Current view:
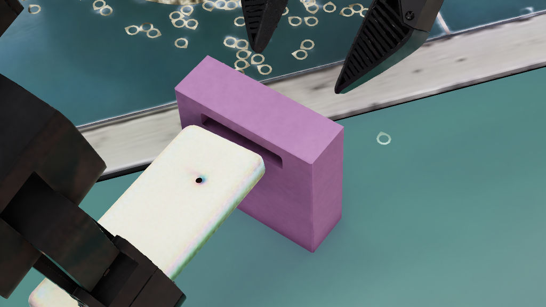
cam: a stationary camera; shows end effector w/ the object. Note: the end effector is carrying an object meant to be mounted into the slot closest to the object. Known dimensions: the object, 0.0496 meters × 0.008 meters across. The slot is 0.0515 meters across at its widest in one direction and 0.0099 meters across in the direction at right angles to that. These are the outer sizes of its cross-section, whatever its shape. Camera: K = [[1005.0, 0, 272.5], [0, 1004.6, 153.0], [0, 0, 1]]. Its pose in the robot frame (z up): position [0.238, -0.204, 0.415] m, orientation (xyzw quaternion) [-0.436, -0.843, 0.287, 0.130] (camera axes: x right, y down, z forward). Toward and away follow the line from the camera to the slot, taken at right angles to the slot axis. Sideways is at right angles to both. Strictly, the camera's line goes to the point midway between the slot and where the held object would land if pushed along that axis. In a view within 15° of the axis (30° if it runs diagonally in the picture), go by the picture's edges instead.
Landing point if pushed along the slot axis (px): (240, 131)
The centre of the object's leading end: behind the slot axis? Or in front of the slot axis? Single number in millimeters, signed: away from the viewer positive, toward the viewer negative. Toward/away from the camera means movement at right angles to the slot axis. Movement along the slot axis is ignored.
-6.4
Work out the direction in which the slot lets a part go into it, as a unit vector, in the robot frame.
[-1.00, 0.00, 0.00]
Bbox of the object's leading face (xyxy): [192, 121, 266, 165]
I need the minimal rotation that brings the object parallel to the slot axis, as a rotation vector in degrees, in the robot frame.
[0, -2, 0]
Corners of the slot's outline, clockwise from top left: (200, 112), (282, 157), (282, 169), (202, 124)
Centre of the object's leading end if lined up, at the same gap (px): (230, 152)
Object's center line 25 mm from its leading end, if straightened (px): (197, 177)
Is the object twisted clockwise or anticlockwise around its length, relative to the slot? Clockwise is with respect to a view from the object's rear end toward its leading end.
Anticlockwise
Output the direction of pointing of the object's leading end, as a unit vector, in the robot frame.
[-1.00, -0.01, 0.03]
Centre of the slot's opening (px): (241, 140)
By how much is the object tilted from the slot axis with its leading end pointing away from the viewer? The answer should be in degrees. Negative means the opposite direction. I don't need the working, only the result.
-1
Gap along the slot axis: 9.1 mm
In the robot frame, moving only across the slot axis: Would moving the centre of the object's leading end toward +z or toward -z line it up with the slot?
-z
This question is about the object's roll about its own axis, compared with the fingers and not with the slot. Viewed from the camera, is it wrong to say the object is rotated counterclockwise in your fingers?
No
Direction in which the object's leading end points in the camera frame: [0.58, -0.68, 0.45]
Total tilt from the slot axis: 2 degrees
